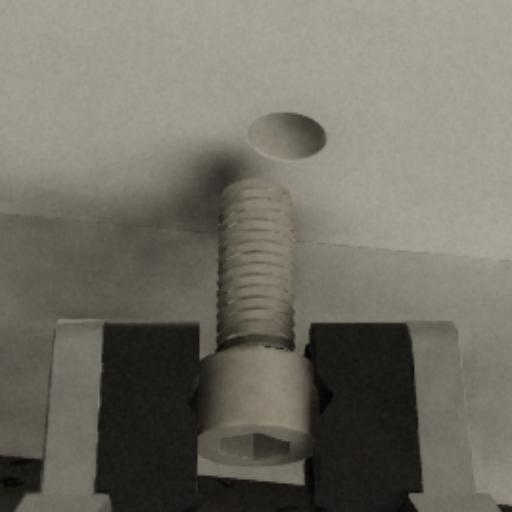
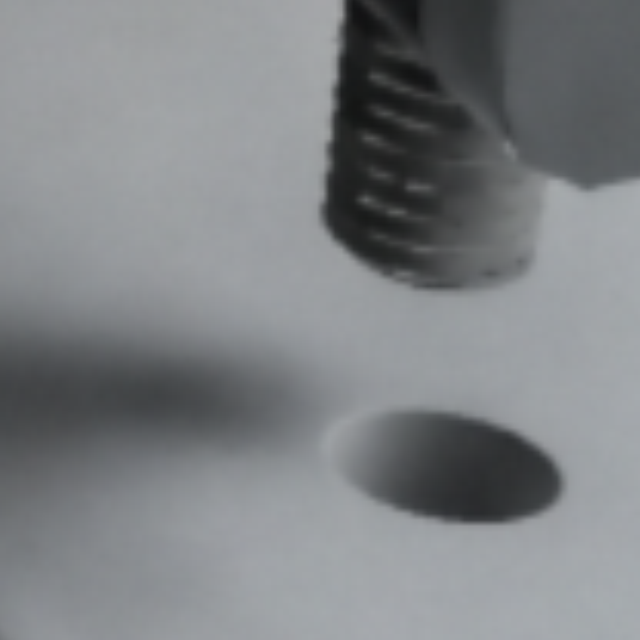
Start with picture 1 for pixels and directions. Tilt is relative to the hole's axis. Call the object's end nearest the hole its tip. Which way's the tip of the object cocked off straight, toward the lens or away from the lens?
Toward

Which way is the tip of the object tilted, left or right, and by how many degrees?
Left, 4.3 degrees

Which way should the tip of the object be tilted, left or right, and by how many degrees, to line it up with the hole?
Right, 4.3 degrees

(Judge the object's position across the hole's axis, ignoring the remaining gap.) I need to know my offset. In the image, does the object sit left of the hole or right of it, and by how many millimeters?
Left of it, 2.9 mm

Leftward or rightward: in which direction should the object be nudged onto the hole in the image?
Rightward

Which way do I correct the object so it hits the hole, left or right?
right
